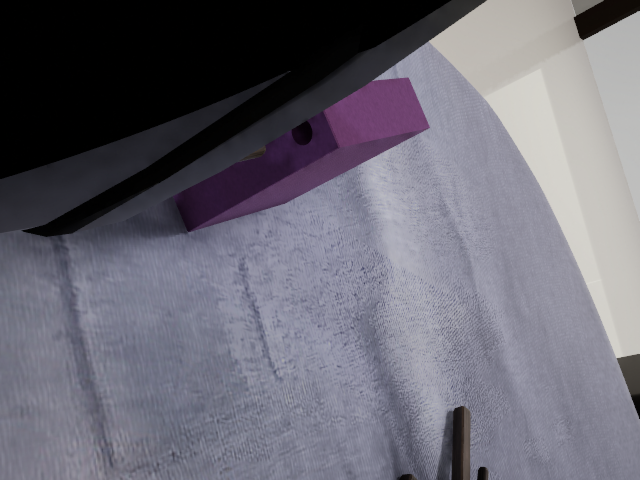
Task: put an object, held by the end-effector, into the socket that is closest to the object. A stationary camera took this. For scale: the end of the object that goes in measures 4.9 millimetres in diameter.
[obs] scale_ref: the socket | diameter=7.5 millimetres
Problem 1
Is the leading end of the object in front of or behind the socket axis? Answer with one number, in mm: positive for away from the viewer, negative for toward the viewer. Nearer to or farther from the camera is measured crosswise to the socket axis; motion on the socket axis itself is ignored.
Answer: +6.0
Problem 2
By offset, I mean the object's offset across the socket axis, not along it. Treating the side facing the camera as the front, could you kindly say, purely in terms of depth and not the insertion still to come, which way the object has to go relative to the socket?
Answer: Toward the front
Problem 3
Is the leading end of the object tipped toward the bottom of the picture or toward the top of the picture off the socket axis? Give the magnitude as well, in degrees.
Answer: up, 1°
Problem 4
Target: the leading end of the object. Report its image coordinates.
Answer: x=261, y=148
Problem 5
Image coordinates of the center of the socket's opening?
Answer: x=301, y=132
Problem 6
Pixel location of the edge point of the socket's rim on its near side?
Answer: x=312, y=130
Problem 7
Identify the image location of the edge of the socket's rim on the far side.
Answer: x=291, y=133
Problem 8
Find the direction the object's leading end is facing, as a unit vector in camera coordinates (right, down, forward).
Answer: [0.68, -0.25, 0.69]
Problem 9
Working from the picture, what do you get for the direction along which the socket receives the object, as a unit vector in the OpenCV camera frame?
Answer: [0.60, -0.23, 0.76]
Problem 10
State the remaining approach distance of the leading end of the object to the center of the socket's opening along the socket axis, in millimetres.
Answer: 11.1 mm
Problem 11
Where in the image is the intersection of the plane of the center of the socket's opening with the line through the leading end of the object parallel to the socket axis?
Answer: x=287, y=143
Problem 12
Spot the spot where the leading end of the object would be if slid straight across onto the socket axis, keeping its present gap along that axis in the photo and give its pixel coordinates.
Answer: x=276, y=136
